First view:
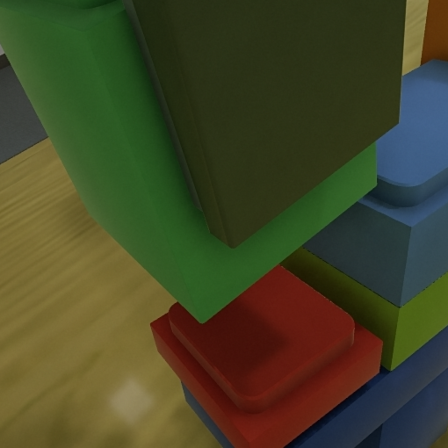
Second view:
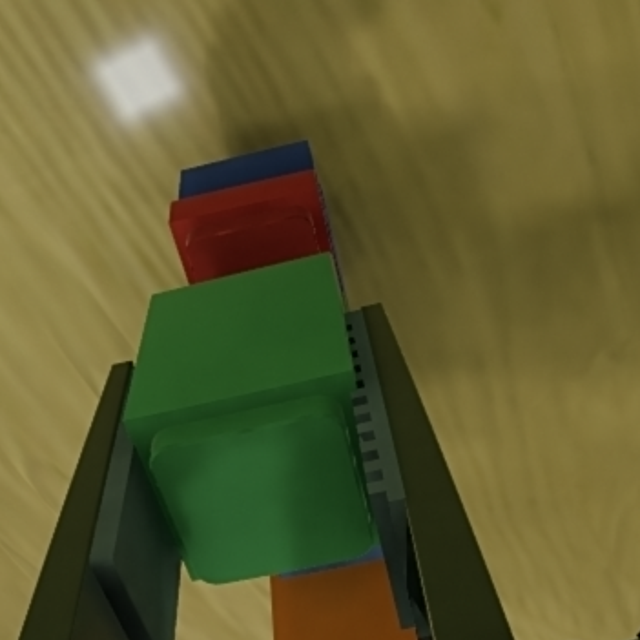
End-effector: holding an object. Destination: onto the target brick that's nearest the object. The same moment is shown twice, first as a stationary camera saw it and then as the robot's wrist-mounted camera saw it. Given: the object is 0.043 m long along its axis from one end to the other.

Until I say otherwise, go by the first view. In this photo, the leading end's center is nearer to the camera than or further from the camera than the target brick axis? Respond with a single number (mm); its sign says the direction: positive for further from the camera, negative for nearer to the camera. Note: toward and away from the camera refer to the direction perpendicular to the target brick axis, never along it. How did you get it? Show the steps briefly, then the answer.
The first view: leading end at (217, 202), target brick at (255, 315)
The second view: leading end at (262, 350), target brick at (260, 281)
Let g be the gap along the axis, d the offset away from the first view's camera, and s the offset to the right in the first view
s ≈ -4.2 mm
In the first view it looks 17.5 mm out along the axis: 0.64 g + 0.77 d + 0.03 s = 17.5
In the second view it looks -0.4 mm across the axis (right is positive): 0.9 d - 0.43 s = -0.4
Solving: g = 30.5 mm, d = -2.5 mm
Final answer: -2.5
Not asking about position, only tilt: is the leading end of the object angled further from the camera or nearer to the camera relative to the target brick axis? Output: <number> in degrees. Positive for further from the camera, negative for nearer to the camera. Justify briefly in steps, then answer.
If it were straight, the object would be seen about 53° from end-on
It's seen about 49° from end-on
Its tail end leans 53 - 49 = 4° nearer to the camera, so its leading end points further from the camera
Final answer: 4
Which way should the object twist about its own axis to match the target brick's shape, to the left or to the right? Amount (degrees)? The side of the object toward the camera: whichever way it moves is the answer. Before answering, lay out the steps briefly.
Across its leading end, its midline runs from (135, 260) to (290, 148)
Matched to the target brick, that would run from (134, 259) to (292, 149)
So it's rolled about 1° to the right
Final answer: 1° left
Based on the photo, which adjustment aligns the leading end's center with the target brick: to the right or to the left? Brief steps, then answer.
Leading end at (217, 202), target brick at (255, 315)
Gap along the axis ≈ 30.3 mm
Pushed straight on, it lands at (234, 326)
Its miss has a component of 22.0 px to the left
Scale that way ≈ 5.29 px/mm
Offset = 22.0 / 5.29 = 4.2 mm
Final answer: right
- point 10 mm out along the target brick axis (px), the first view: (251, 279)
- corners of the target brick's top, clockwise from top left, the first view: (160, 309), (260, 248), (364, 322), (248, 407)
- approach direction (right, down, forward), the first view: [0.22, 0.80, 0.56]
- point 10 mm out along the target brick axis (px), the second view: (262, 308)
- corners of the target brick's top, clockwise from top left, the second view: (181, 241), (310, 212), (335, 318), (215, 343)
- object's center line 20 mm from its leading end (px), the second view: (263, 413)
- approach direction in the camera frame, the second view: [-0.04, -0.55, 0.83]
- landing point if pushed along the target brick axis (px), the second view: (257, 262)
